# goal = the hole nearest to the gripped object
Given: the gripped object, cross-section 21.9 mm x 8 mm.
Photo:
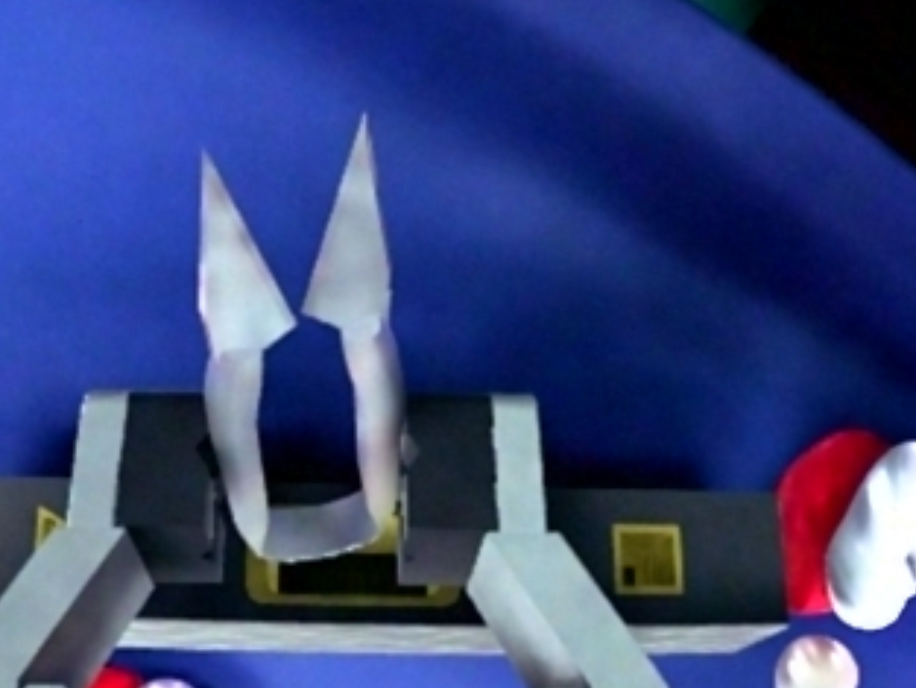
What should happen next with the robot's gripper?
Turn the gripped object 11° clockwise, as seen from its rear end. Move the gripped object 5.6 mm right and 2.9 mm down in the image. Then slide it straight in.

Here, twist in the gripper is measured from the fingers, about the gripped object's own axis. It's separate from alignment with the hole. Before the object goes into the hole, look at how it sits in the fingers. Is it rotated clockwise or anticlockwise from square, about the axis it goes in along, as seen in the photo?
It's rotated anticlockwise from square.

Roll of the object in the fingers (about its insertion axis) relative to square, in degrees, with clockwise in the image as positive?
-11°
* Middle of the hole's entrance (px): (354, 555)
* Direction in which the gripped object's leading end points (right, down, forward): [-0.05, 0.31, 0.95]
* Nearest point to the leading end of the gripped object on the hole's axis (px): (354, 551)
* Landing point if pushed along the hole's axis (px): (317, 536)
